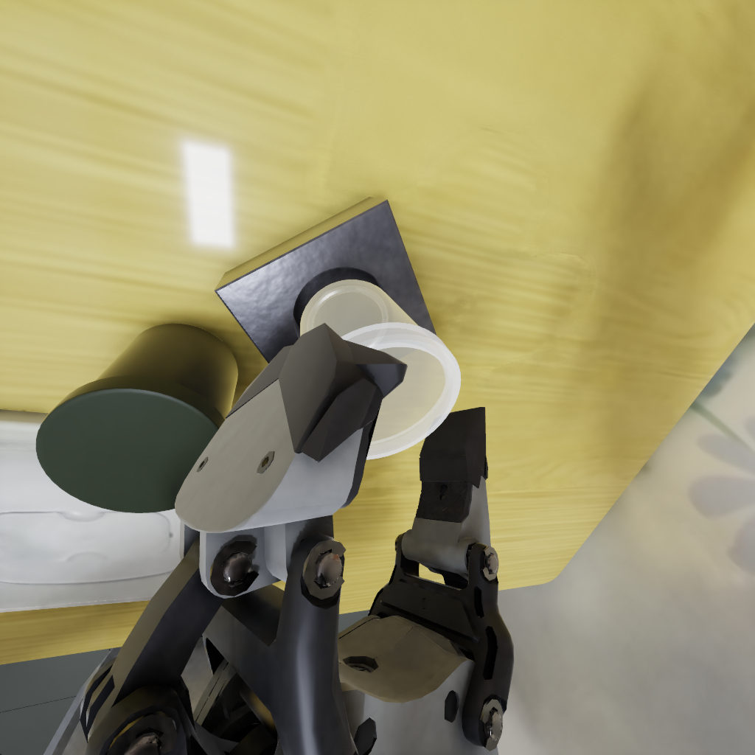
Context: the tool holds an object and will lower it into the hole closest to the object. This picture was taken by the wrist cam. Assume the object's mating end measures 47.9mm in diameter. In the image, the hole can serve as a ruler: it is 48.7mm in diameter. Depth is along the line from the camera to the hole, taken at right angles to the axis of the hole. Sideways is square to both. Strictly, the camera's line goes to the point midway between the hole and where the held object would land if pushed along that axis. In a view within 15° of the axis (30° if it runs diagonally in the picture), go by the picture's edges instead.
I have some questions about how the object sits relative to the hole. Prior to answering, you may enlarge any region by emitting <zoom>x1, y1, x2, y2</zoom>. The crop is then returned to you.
<zoom>200, 180, 450, 430</zoom>
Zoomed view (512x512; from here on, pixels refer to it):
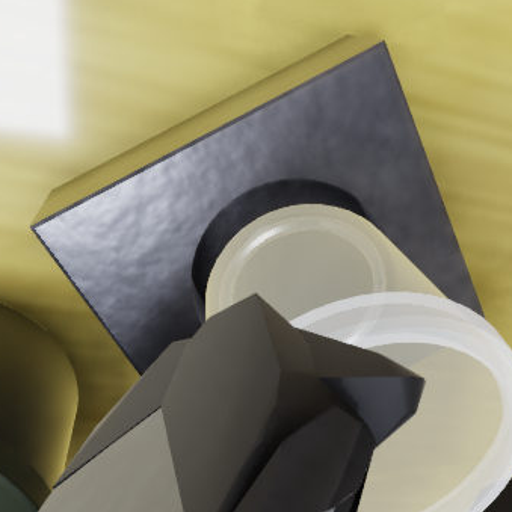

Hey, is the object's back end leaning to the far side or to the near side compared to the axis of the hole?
far side

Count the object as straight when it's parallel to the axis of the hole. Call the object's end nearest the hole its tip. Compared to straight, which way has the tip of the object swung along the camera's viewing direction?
Toward the camera

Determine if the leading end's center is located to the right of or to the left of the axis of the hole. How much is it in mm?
right, 0.6 mm

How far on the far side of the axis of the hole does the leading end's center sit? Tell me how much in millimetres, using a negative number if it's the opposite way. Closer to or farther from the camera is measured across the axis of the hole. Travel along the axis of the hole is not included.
-0.5

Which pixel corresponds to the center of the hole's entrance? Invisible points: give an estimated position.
[296, 284]

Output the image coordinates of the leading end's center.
[303, 292]

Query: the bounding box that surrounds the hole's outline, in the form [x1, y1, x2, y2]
[190, 179, 394, 375]

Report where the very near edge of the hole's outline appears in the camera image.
[250, 188]

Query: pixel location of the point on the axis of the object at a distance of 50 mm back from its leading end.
[366, 436]

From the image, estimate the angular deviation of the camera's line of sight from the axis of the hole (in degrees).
21.7°

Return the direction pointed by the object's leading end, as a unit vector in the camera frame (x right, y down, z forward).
[-0.29, -0.62, 0.73]

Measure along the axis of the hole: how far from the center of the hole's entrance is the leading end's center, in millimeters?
7.5 mm

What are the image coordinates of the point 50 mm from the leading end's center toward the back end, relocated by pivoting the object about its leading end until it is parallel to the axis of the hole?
[354, 398]

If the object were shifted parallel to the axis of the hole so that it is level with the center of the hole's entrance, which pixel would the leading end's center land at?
[298, 281]

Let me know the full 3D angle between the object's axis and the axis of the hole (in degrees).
10.1°
